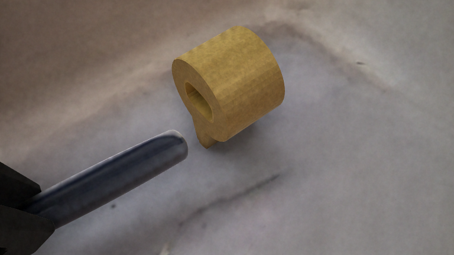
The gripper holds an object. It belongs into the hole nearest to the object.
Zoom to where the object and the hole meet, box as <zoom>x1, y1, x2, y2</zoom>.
<zoom>70, 0, 320, 250</zoom>
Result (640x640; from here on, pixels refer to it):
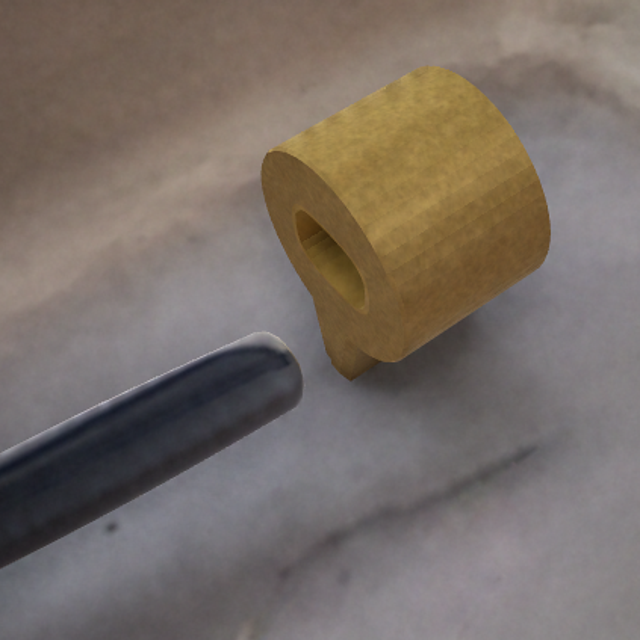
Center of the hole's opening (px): (329, 259)
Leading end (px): (295, 359)
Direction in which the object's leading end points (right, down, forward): [0.86, -0.45, 0.23]
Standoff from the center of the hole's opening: 13.8 mm
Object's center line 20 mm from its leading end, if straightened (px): (176, 435)
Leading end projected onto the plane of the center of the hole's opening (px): (371, 311)
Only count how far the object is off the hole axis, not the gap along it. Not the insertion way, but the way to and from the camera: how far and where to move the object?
3.5 mm farther from the camera
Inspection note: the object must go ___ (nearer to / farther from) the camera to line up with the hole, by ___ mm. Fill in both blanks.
Farther from, 3.5 mm
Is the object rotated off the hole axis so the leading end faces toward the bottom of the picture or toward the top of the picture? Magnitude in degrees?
5° down
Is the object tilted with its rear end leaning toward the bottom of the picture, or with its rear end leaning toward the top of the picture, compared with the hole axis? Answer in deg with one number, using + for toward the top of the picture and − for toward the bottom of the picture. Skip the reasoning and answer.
5
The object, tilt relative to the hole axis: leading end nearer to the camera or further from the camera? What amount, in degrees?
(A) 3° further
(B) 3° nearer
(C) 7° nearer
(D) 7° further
C
